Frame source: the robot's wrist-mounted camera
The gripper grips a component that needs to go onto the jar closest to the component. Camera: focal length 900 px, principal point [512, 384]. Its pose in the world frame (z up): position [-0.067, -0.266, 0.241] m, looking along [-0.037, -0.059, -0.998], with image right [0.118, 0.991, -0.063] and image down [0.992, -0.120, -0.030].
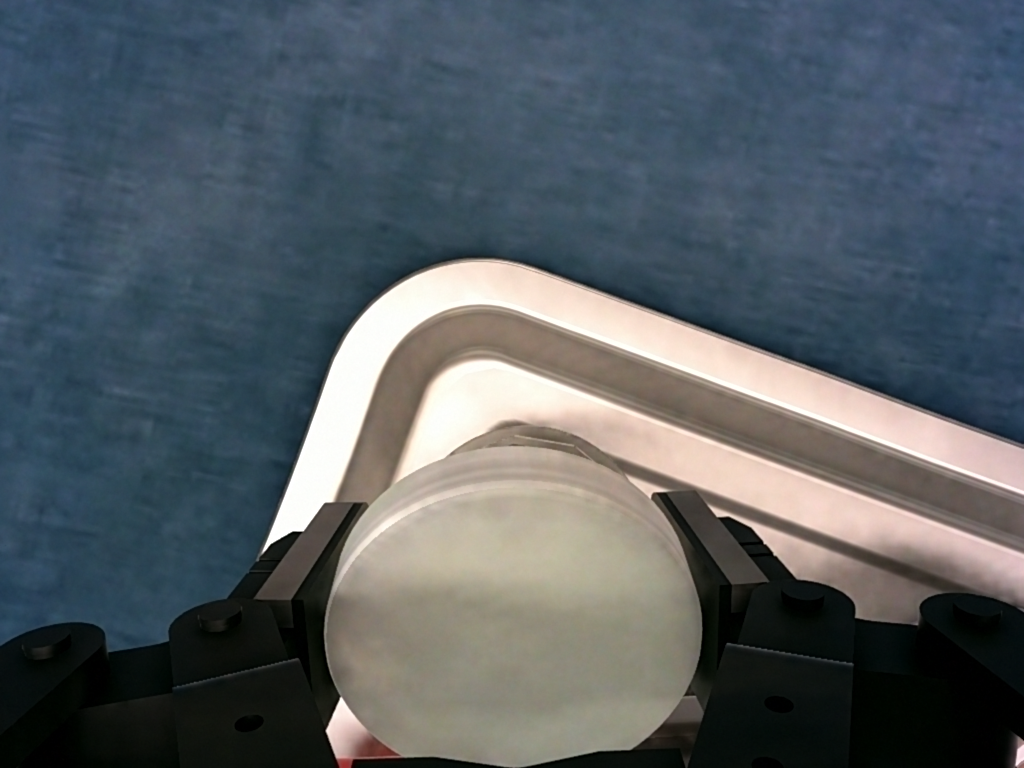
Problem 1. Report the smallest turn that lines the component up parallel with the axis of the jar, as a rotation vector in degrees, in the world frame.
[1, -27, 0]
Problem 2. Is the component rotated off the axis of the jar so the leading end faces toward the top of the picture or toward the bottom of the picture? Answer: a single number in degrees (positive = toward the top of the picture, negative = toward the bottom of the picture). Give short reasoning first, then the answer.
Leading end at [512, 599]
10 mm back along its center line: [513, 645]
If it were straight, that would be at [508, 615]
The difference has a component of 32.2 px toward the bottom of the picture
At about 7.3 px/mm, that's 32.2 / 7.3 = 4.4 mm
Its rear end leans asin(4.4 / 10) = 26° that way, so its leading end points toward the top of the picture
=> 26
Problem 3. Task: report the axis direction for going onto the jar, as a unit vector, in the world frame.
[0.00, 0.00, -1.00]
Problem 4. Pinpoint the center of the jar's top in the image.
[524, 558]
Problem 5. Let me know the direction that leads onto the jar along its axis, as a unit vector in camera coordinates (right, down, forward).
[0.06, 0.03, 1.00]
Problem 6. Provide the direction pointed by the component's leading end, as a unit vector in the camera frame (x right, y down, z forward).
[-0.02, -0.41, 0.91]
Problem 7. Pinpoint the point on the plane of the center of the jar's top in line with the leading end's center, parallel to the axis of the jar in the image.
[524, 558]
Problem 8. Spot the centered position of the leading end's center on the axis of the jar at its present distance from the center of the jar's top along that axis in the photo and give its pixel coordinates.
[511, 599]
